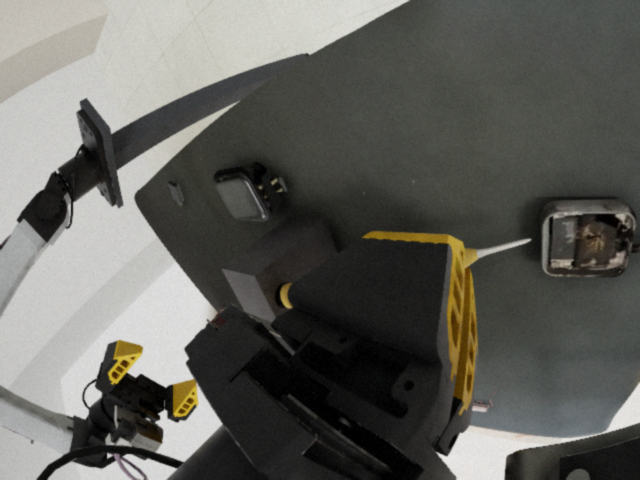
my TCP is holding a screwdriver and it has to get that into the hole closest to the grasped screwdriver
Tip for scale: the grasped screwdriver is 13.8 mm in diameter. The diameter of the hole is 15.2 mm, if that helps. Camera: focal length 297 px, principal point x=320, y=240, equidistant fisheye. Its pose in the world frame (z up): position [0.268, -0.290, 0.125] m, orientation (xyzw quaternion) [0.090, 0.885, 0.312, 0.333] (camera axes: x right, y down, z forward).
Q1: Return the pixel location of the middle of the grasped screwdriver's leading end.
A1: x=286, y=296
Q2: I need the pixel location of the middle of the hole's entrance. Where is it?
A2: x=284, y=294
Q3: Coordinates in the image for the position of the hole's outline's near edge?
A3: x=275, y=292
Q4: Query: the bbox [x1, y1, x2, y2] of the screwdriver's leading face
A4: [278, 284, 294, 308]
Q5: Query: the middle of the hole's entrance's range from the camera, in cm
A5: 17.3 cm
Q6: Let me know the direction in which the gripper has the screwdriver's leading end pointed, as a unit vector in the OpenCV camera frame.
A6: [-0.83, 0.25, 0.49]
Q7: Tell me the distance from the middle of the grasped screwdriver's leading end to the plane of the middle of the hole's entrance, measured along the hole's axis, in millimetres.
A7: 4.7 mm
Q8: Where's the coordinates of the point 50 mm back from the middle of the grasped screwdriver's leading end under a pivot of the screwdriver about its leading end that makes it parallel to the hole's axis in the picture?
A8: x=362, y=314
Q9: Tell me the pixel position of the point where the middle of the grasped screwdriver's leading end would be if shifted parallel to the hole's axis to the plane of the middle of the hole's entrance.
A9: x=281, y=294
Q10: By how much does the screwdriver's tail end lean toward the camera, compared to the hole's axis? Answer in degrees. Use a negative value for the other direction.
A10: -4
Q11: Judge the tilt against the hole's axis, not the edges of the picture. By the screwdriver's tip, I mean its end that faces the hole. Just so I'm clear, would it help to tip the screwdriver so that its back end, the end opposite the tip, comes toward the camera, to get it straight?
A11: Yes
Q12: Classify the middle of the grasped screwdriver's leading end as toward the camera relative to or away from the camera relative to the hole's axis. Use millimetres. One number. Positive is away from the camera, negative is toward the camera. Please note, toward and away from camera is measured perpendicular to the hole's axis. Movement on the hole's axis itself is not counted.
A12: -2.7
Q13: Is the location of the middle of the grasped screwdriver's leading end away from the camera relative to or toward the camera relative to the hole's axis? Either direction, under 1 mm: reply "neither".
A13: Toward
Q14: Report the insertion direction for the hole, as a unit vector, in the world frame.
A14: [1.00, 0.00, 0.00]
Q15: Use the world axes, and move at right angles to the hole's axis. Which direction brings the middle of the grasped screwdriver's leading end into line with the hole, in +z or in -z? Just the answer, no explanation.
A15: -z
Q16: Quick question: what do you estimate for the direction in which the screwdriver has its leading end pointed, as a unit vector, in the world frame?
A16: [0.94, 0.13, 0.31]
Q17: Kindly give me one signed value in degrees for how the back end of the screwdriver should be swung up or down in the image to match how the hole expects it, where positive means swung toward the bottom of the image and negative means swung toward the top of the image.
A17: +19°
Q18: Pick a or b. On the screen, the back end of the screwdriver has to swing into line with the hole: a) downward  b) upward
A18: a
